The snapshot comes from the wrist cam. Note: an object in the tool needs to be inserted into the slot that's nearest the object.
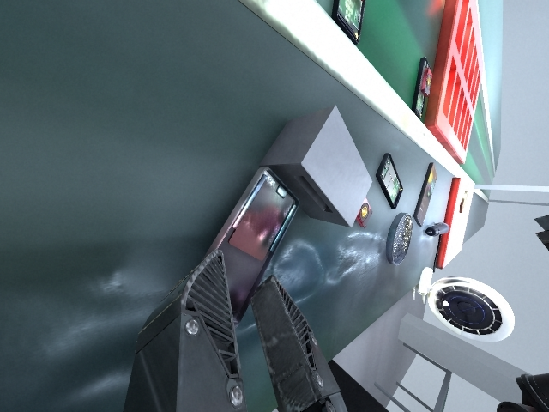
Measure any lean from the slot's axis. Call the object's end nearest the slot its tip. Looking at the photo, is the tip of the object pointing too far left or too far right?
It's pointing too far left.
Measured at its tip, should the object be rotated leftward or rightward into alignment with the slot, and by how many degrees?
Rightward, 2°
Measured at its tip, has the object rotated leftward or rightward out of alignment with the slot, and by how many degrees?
Leftward, 2°
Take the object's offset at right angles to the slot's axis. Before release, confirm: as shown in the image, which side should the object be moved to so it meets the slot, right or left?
Right
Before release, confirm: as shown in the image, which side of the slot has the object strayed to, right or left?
Left
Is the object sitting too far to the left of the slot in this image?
Yes
